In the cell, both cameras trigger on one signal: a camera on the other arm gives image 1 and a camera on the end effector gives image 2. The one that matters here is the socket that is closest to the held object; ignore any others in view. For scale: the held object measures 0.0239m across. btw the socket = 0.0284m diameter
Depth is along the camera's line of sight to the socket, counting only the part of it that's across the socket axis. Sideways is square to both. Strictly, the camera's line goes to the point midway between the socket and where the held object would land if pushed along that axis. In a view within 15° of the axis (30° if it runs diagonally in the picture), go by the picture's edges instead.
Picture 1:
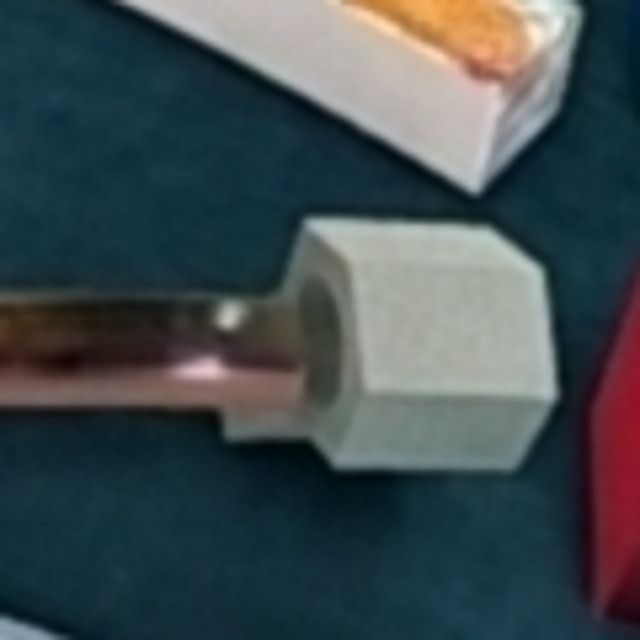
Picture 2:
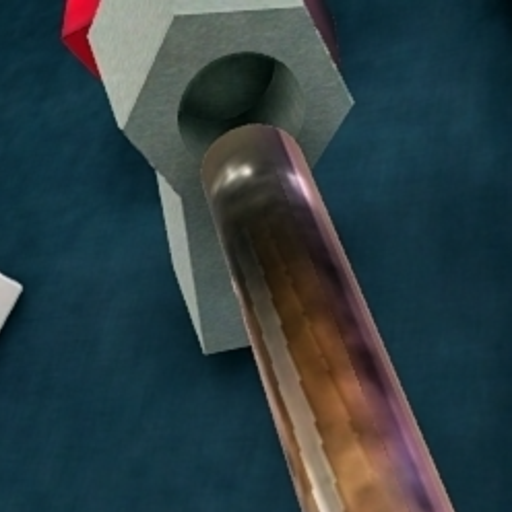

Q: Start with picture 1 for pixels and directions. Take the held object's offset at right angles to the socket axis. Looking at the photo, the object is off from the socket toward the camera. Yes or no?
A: No
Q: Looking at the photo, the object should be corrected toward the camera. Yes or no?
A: Yes
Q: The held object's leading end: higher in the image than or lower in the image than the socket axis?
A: Lower
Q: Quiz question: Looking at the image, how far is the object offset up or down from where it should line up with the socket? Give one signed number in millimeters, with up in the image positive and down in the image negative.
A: -2.8 mm
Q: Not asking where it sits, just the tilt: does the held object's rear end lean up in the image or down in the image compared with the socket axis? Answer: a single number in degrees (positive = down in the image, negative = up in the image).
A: -3
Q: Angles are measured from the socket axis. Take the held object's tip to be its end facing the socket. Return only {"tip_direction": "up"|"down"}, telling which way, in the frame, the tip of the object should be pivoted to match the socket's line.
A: {"tip_direction": "up"}
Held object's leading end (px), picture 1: (291, 355)
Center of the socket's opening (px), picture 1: (318, 342)
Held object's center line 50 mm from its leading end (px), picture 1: (43, 348)
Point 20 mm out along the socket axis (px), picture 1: (220, 342)
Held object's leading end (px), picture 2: (251, 167)
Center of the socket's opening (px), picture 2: (243, 116)
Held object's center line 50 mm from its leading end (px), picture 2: (309, 325)
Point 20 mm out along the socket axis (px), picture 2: (270, 170)
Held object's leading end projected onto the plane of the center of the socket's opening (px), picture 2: (249, 162)
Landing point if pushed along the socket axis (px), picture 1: (301, 355)
